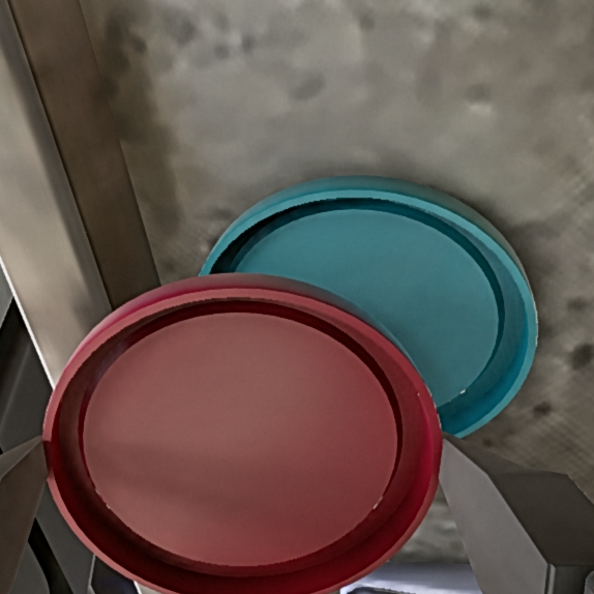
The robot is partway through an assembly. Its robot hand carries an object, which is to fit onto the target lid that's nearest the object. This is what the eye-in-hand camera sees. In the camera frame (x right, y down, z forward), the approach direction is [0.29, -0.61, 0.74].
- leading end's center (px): [236, 441]
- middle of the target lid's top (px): [352, 339]
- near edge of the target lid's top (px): [391, 190]
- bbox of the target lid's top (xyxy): [191, 188, 539, 457]
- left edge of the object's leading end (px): [52, 418]
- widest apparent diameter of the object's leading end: 378 px
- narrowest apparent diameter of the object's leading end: 306 px
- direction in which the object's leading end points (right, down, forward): [0.10, -0.48, 0.87]
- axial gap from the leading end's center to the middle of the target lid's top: 38.9 mm
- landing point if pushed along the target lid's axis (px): [266, 333]
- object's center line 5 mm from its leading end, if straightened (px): [231, 458]
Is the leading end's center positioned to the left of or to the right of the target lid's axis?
left
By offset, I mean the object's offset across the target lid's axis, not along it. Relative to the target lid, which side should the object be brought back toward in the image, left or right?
Right
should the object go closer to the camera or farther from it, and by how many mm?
closer to the camera, 3.3 mm
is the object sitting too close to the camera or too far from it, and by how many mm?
too far from the camera, 3.3 mm
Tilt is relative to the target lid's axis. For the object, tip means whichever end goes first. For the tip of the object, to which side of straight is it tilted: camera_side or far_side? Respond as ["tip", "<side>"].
["tip", "far_side"]
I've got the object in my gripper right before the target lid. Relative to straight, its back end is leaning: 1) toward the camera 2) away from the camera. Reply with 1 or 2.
1
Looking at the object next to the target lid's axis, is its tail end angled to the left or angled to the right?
right
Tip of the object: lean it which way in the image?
Right
